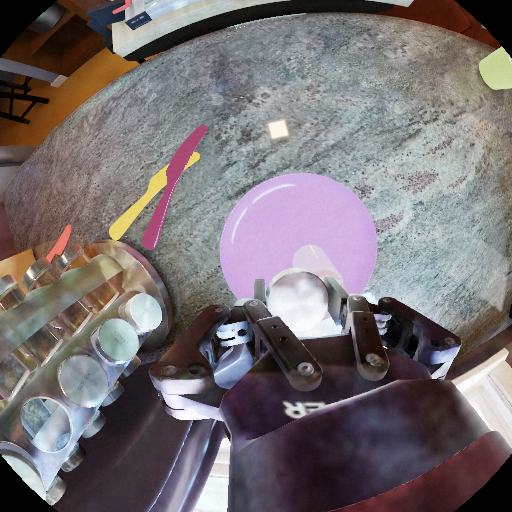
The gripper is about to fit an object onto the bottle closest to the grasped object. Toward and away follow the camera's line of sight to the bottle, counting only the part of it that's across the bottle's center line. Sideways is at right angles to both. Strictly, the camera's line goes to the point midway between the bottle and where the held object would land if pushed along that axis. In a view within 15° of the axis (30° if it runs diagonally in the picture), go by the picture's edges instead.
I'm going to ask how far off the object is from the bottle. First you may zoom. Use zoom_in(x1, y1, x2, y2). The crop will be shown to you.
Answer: zoom_in(190, 190, 380, 380)
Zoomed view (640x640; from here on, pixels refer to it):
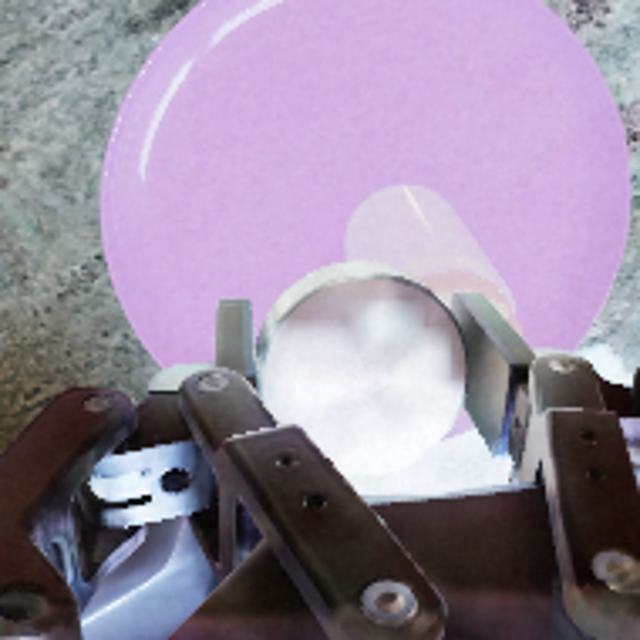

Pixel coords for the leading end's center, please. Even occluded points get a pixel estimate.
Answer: [355, 360]

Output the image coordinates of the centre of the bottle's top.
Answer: [452, 354]

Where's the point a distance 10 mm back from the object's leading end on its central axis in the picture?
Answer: [363, 375]

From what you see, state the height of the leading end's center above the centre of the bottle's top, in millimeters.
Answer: 22 mm

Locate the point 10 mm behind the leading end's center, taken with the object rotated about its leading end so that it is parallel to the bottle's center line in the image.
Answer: [359, 383]

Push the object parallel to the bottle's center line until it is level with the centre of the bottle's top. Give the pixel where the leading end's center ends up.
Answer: [347, 316]

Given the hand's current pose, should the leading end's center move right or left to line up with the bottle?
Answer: Right

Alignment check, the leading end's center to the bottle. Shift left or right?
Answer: Right

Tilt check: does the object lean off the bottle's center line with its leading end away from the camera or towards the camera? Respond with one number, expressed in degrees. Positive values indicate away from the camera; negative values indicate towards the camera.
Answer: 9

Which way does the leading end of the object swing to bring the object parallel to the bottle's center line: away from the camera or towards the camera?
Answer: Towards

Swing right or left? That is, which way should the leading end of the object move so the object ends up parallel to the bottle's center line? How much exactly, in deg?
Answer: Right, 7 degrees

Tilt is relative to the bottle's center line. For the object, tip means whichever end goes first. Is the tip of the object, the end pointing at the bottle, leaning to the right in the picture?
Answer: No

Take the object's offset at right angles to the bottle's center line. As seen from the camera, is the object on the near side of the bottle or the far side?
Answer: near

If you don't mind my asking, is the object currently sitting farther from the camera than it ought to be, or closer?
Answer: closer
